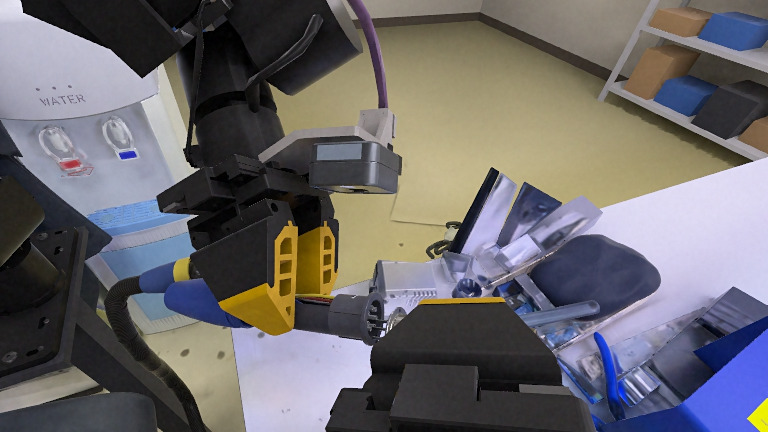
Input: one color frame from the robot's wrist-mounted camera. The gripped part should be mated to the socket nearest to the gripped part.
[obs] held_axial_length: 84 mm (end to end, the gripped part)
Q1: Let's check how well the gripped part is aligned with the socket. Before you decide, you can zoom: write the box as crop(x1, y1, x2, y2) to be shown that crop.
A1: crop(290, 270, 420, 400)
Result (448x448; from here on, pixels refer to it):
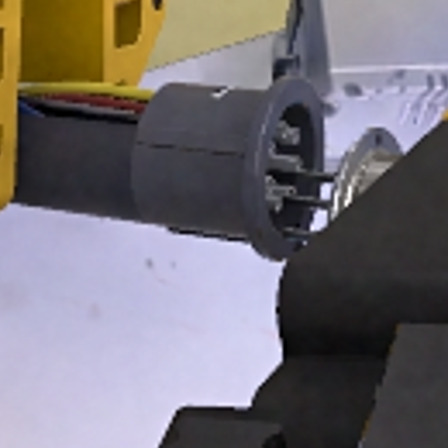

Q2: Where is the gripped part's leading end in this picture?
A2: (299, 209)

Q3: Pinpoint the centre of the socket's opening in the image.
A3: (293, 167)

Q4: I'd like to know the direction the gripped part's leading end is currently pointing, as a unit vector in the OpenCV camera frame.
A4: [-0.88, 0.05, 0.47]

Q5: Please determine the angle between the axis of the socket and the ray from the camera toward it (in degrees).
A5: 67.9

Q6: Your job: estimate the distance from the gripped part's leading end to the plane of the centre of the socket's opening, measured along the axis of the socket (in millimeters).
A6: 1.5

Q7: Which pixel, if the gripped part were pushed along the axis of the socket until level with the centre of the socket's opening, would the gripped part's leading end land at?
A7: (291, 208)
